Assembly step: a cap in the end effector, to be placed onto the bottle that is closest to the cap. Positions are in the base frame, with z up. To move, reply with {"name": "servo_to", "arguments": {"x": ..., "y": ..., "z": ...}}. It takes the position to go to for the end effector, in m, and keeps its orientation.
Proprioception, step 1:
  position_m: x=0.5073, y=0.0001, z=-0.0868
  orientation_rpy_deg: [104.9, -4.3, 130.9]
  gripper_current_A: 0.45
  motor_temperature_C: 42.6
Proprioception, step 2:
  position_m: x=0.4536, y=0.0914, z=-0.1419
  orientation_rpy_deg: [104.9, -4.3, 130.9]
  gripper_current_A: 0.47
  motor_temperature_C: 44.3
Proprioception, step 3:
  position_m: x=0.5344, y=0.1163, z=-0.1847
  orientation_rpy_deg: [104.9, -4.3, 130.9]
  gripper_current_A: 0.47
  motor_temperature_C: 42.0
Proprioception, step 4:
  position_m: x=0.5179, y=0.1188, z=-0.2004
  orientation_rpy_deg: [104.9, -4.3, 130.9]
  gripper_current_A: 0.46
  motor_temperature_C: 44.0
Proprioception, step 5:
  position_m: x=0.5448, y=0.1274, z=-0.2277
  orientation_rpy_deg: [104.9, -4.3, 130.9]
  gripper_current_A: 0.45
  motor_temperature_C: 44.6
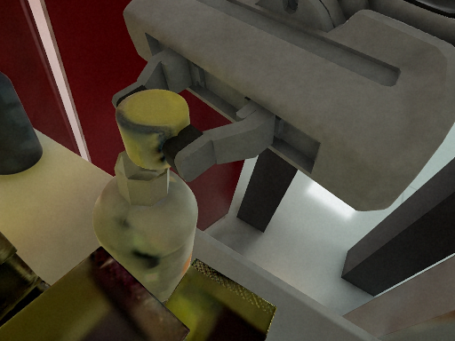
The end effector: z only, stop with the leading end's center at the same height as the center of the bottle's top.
{"name": "servo_to", "arguments": {"x": 0.5448, "y": 0.1274, "z": -0.2336}}
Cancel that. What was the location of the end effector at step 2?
x=0.4536, y=0.0914, z=-0.1419
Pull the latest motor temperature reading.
44.6 C
